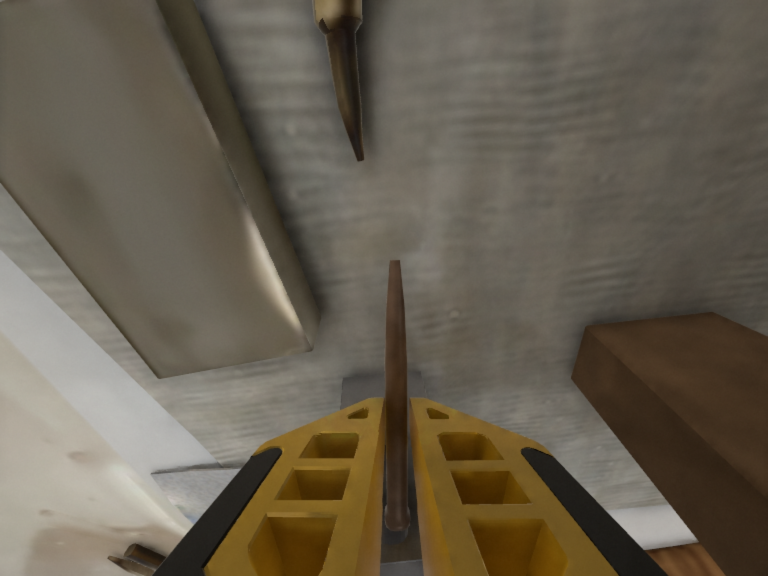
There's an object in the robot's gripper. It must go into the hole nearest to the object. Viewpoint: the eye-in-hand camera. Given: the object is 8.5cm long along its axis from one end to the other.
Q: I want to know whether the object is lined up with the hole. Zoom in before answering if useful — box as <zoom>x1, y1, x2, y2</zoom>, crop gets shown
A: <zoom>320, 426, 470, 576</zoom>
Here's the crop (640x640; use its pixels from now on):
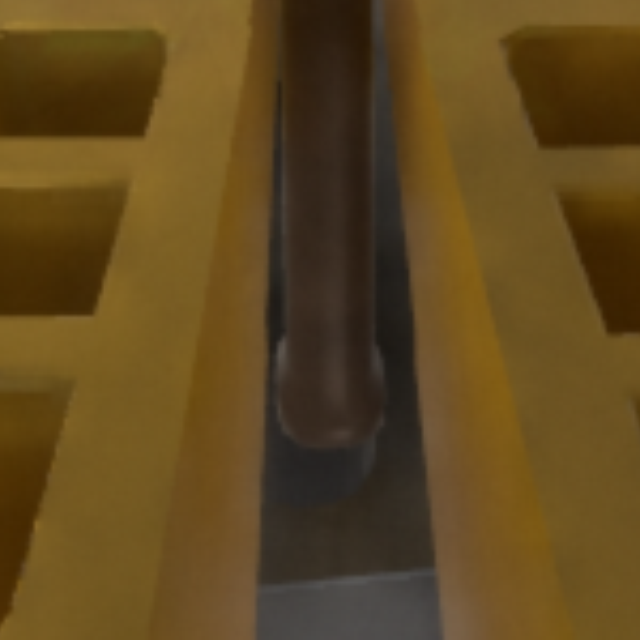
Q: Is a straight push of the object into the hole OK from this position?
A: Not yet. Tilt the object's tail end 2° left and 19° towards the camera, pivoting on its leading end. Move the object 1.8 mm left. Then push it straight in.
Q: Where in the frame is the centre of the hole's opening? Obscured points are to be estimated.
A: (307, 422)
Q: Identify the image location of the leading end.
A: (330, 405)
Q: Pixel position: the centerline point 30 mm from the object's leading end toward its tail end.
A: (326, 56)
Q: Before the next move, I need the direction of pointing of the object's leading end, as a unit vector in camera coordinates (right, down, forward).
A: [0.02, 0.98, 0.18]
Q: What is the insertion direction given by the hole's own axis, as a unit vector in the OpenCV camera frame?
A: [0.05, 0.87, 0.49]
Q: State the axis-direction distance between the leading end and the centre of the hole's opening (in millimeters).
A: 1.9 mm
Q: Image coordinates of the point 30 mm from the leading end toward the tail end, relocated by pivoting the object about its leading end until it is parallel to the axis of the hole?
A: (319, 184)
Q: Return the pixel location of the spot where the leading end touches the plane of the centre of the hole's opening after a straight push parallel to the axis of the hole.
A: (330, 417)
